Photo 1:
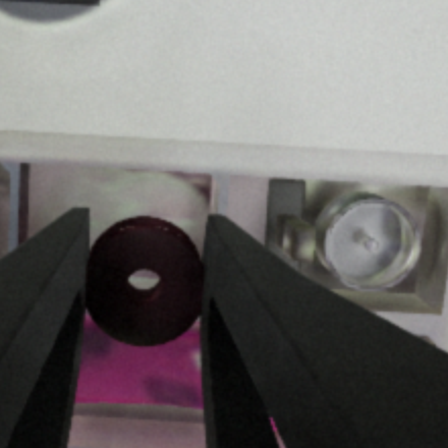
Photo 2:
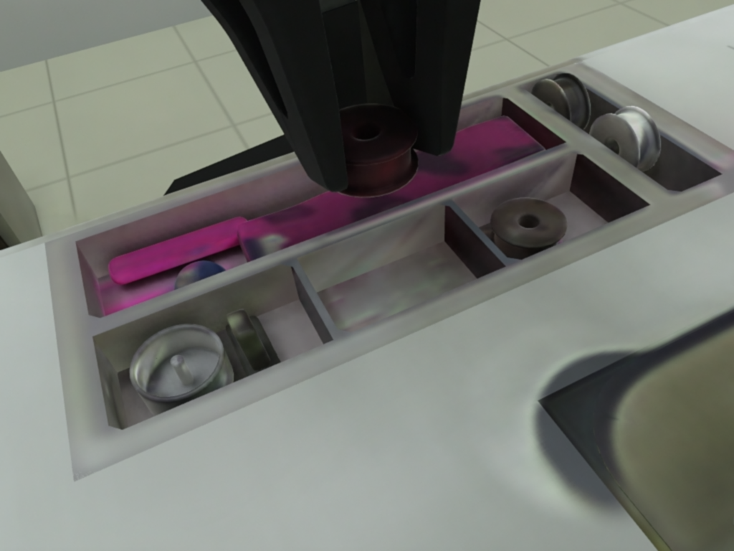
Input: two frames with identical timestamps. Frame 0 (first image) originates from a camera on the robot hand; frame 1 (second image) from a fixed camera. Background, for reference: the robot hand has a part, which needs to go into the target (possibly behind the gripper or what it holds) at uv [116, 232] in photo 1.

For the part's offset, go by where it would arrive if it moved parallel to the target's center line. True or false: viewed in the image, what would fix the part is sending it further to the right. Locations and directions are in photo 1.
False
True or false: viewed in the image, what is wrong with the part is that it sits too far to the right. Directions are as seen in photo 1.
True
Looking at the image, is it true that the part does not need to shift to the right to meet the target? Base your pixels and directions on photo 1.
Yes
